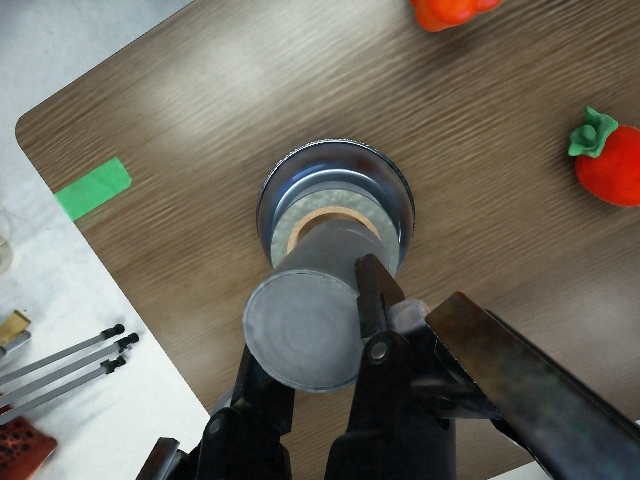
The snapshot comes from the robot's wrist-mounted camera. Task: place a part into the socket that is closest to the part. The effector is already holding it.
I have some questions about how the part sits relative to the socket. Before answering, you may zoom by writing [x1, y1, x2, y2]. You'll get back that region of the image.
[240, 160, 470, 390]
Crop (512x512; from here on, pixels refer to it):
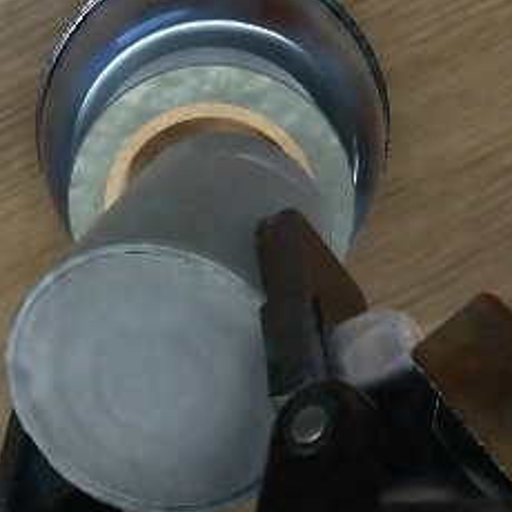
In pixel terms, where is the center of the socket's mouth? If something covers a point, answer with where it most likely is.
[210, 208]
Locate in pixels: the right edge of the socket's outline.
[303, 205]
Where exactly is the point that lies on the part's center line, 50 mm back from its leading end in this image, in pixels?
[171, 342]
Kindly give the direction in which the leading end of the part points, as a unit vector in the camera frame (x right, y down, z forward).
[0.22, -0.28, 0.93]
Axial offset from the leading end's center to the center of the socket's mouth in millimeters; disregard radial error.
28.1 mm
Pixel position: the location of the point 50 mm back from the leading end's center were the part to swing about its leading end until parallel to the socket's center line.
[232, 332]
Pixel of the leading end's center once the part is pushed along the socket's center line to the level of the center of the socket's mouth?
[224, 196]
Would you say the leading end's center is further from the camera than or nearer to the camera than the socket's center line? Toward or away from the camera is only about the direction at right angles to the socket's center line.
Nearer
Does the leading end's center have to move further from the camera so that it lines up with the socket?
Yes
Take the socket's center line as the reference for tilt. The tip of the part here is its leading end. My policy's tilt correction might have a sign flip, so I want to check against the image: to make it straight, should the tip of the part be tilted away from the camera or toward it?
The tip should be tilted away from the camera.
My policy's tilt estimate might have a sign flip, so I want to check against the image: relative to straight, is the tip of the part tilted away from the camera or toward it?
The tip is tilted toward the camera.
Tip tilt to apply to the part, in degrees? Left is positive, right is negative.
+11°
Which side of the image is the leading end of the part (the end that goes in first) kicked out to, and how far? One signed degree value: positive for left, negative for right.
-11°
